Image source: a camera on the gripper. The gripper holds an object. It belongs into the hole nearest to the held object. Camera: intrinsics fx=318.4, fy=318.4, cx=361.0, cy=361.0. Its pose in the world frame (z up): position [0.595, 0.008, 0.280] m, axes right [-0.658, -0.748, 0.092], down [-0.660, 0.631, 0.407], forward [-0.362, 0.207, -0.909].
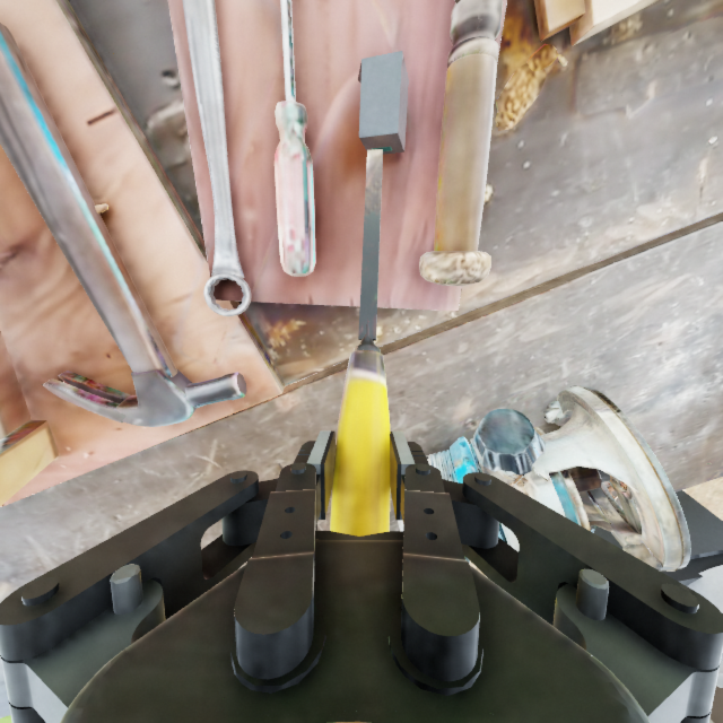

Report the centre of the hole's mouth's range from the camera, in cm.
22.1 cm

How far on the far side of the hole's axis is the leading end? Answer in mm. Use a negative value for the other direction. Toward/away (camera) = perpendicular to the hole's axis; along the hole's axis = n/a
-8

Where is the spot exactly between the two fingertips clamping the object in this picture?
(361, 456)

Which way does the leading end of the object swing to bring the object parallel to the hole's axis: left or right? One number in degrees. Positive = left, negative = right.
0

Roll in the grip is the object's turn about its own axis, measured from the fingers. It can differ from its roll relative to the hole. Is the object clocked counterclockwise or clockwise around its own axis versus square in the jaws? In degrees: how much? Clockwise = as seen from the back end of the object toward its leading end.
Can't tell exactly from this view: probably between 12° clockwise and 22° counterclockwise. I'd look again from closer, or from another side.

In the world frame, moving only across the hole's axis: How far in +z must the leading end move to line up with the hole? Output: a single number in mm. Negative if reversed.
-7

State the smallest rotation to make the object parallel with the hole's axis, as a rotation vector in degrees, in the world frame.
[-13, -14, 2]

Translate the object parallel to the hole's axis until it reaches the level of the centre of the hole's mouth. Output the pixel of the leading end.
(375, 141)

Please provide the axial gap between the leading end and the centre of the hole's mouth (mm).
4 mm

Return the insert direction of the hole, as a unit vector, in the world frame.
[0.68, -0.69, -0.27]

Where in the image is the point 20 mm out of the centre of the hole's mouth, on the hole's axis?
(380, 186)

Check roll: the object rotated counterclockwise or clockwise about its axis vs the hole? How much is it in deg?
Hard to tell from this view: somewhere between 30° clockwise and 5° counterclockwise. A closer look or another angle would help.

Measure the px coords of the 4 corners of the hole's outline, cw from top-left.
(372, 148), (389, 146), (391, 150), (374, 152)

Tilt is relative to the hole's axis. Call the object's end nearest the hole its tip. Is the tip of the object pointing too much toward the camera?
No

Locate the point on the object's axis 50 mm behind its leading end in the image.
(371, 232)

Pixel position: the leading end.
(375, 150)

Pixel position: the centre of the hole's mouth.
(382, 149)

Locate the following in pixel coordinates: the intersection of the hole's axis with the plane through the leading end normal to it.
(381, 157)

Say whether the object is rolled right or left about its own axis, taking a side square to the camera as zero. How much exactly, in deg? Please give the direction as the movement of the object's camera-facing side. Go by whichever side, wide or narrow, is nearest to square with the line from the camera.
Hard to tell from this view: probably between 35° left and 0°. I'd look again from closer, or from another side.

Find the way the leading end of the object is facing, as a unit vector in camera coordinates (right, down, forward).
[0.04, -0.98, 0.18]

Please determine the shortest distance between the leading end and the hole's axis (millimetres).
9 mm
